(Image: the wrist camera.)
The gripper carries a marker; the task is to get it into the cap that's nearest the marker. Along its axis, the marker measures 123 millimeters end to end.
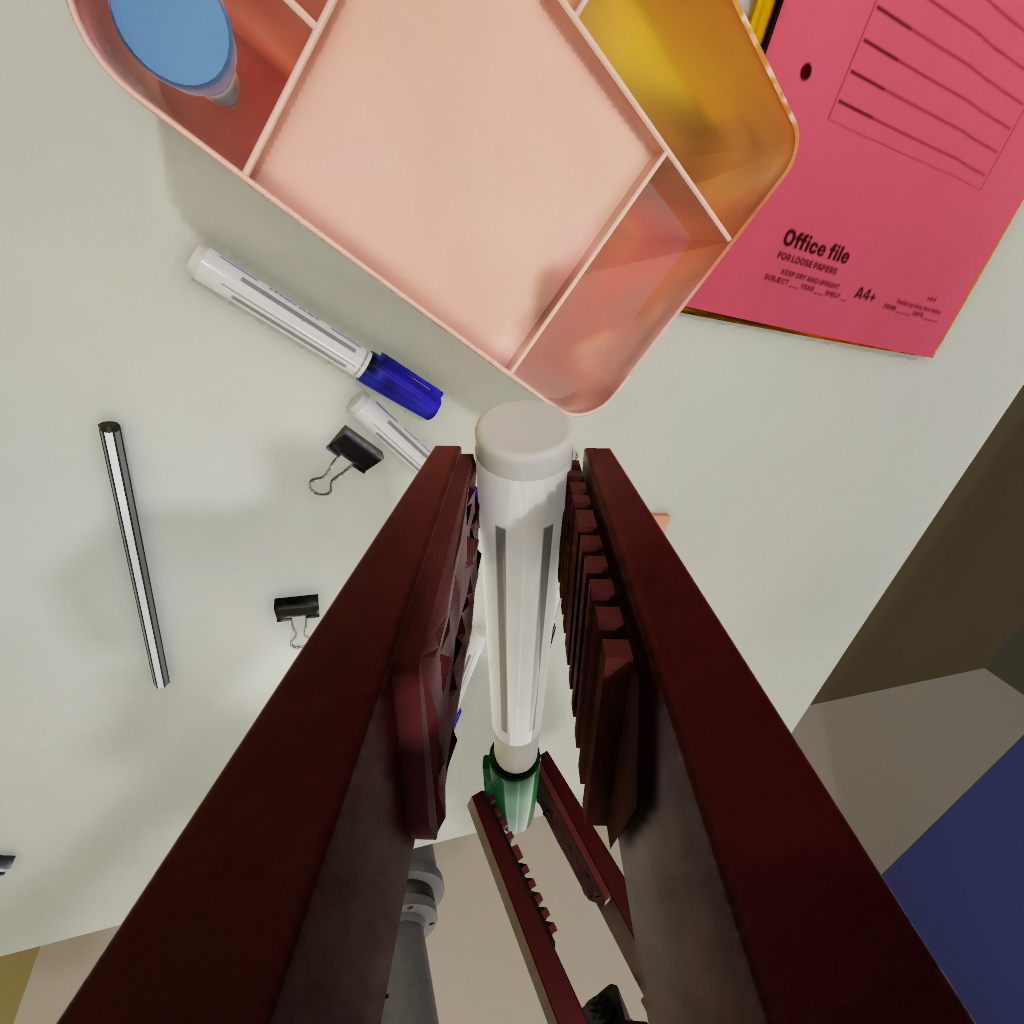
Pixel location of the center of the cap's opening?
(514, 755)

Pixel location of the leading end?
(515, 751)

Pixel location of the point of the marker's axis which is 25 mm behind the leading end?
(516, 719)

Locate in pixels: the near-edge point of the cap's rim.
(514, 779)

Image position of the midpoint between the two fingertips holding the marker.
(521, 516)

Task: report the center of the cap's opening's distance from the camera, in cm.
17.2 cm

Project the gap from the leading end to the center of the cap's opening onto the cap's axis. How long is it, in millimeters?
2 mm

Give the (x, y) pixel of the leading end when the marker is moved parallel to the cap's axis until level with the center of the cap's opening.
(516, 753)

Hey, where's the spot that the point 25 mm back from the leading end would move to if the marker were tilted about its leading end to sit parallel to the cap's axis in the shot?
(515, 707)

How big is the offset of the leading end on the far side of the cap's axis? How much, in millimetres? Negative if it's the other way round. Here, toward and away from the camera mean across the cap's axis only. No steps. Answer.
+1

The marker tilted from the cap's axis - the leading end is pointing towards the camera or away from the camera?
away

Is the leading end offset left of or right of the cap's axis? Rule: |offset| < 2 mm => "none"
none

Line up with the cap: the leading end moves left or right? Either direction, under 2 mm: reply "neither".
neither

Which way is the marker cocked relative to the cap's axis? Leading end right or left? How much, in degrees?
0.6° left

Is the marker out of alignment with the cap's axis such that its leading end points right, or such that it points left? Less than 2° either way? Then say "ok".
ok
